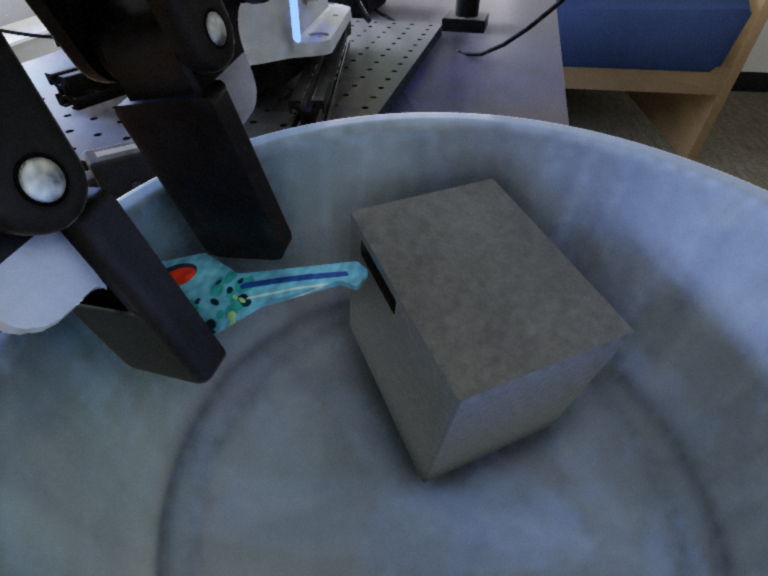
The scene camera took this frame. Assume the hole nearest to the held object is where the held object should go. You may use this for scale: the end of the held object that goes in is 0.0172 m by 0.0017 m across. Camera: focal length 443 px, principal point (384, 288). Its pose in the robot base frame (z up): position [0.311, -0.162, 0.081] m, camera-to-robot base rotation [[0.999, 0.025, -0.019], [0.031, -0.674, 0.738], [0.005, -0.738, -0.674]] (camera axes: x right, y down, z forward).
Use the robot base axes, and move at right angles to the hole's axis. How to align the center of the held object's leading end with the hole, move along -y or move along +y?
-y
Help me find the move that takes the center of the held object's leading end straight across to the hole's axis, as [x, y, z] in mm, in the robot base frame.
[1.0, -2.1, -0.1]
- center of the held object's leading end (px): (367, 271)
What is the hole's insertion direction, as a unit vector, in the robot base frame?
[0.90, 0.43, 0.00]
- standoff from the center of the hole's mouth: 1.4 mm
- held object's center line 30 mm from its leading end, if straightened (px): (239, 306)
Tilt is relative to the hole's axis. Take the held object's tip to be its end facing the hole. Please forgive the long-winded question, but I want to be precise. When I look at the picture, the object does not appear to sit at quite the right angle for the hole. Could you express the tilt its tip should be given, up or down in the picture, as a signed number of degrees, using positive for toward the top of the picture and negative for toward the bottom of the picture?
+6.1°
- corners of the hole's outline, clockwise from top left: (361, 238), (396, 301), (394, 315), (360, 253)
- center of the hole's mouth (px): (377, 275)
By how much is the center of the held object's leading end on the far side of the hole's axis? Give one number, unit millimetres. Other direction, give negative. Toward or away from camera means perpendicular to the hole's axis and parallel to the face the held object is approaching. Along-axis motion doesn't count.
1.7
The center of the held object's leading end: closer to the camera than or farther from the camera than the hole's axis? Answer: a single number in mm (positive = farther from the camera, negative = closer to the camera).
1.7
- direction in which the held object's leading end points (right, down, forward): [0.95, -0.17, 0.25]
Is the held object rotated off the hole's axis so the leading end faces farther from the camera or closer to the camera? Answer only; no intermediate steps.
closer
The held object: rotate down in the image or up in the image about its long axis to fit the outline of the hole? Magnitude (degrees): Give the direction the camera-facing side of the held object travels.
up, 1.0°
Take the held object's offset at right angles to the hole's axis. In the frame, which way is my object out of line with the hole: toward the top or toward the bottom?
top
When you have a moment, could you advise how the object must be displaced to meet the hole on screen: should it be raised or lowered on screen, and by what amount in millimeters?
Lowered, 1.6 mm
